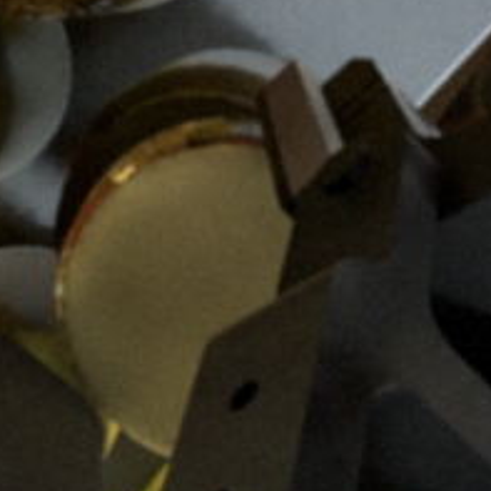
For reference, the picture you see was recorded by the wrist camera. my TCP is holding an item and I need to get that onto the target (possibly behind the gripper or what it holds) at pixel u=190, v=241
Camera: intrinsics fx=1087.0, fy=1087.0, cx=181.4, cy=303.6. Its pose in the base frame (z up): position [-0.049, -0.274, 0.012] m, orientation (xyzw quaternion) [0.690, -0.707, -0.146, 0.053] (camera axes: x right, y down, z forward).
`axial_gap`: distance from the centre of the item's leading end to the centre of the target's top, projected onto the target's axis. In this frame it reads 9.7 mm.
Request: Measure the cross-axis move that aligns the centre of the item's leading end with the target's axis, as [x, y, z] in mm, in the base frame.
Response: [5.1, 7.7, 0.0]
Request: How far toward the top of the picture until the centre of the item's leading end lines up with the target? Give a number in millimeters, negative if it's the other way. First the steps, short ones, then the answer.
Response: Leading end at (236, 290), target at (190, 241)
Gap along the axis ≈ 9.7 mm
Pushed straight on, it lands at (241, 273)
Its miss has a component of 30.2 px toward the bottom of the picture
Scale that way ≈ 6.27 px/mm
Offset = 30.2 / 6.27 = 4.8 mm
So: 4.8
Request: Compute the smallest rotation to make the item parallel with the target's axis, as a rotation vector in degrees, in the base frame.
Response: [1, 4, 0]
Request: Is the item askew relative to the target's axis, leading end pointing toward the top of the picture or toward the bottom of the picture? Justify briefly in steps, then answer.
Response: Leading end at (236, 290)
10 mm back along its center line: (229, 313)
If it were straight, that would be at (230, 309)
The difference has a component of 4.3 px toward the bottom of the picture
At about 6.94 px/mm, that's 4.3 / 6.94 = 0.6 mm
Its tail end leans asin(0.6 / 10) = 3° that way, so its leading end points toward the top of the picture
So: up
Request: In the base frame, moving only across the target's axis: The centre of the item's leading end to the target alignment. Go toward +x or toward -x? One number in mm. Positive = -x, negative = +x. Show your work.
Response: Move to the right ≈ -8.0 mm, along [-0.04, -1.00, 0.00]
Move toward the bottom of the picture ≈ -4.8 mm, along [-1.00, 0.04, 0.00]
x: -8.0 × -0.04 + -4.8 × -1.0 = 5.1 mm
So: -5.1
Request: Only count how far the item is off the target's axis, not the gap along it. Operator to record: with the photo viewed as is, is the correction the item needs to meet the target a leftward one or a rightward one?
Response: Leftward
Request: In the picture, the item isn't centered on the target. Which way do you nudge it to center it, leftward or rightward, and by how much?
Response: Leftward, 8.0 mm
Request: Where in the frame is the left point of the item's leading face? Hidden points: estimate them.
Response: (66, 283)
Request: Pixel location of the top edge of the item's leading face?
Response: (237, 115)
